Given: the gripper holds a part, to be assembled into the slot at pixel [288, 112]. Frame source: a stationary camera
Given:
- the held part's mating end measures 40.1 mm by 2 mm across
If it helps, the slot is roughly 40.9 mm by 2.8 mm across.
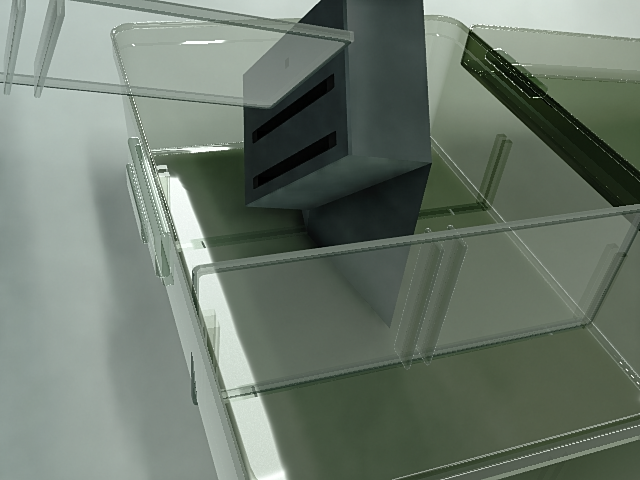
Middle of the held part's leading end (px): (307, 75)
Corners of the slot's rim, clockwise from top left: (256, 129), (326, 79), (327, 91), (257, 140)
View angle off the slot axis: 66.7°
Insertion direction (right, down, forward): [0.89, 0.03, 0.45]
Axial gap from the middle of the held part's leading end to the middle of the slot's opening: 5.0 mm
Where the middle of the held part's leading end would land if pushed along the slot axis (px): (328, 78)
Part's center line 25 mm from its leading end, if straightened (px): (192, 57)
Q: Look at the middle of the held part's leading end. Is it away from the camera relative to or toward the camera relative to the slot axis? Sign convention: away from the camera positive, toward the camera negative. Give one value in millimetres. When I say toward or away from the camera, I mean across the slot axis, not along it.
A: -19.4
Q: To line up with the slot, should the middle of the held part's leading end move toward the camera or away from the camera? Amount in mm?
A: 19.4 mm away
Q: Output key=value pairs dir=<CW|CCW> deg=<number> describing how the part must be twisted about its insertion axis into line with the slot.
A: dir=CW deg=1.6
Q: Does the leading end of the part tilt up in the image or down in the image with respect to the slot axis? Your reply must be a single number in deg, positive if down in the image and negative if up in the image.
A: -1.2
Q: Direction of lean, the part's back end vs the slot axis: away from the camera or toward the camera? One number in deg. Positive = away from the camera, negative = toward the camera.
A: -0.8
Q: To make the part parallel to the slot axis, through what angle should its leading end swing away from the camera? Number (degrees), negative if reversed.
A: -0.8
